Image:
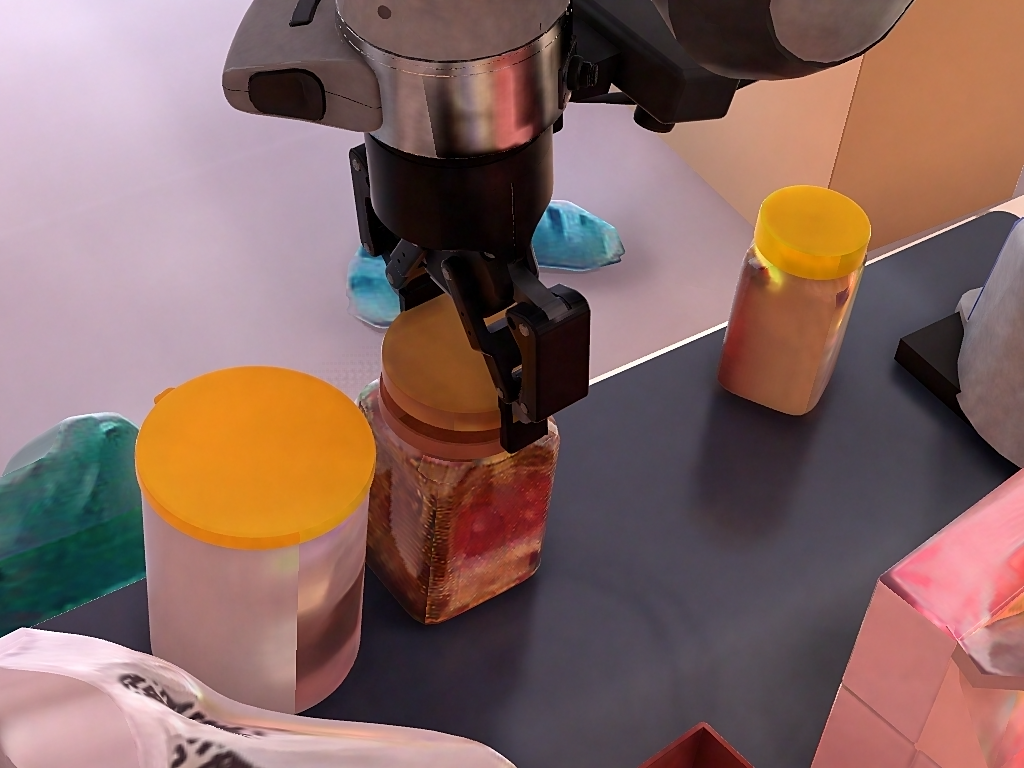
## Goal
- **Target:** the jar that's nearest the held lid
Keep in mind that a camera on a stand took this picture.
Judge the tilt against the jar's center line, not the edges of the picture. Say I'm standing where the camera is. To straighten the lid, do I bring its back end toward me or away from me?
Away

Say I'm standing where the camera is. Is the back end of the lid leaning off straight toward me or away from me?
Toward

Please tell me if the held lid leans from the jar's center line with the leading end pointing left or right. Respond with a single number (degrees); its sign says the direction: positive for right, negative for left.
5

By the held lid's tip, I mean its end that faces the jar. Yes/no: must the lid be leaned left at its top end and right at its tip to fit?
no

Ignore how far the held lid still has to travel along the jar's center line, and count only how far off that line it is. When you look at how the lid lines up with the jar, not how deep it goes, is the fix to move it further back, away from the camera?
Yes

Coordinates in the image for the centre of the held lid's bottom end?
x=469, y=366

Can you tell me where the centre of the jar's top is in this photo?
x=460, y=387

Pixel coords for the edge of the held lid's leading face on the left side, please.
x=382, y=362

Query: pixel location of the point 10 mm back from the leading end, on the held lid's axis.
x=469, y=350

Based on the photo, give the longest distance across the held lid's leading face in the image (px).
176 px

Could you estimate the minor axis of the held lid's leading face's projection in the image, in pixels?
125 px

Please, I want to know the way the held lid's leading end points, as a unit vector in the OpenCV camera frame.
[-0.01, 0.69, 0.72]

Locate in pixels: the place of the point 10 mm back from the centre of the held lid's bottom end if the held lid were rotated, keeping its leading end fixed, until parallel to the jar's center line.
x=471, y=350

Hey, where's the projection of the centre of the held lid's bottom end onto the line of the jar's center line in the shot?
x=463, y=360

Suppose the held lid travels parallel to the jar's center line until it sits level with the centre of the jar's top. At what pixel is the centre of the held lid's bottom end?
x=466, y=393
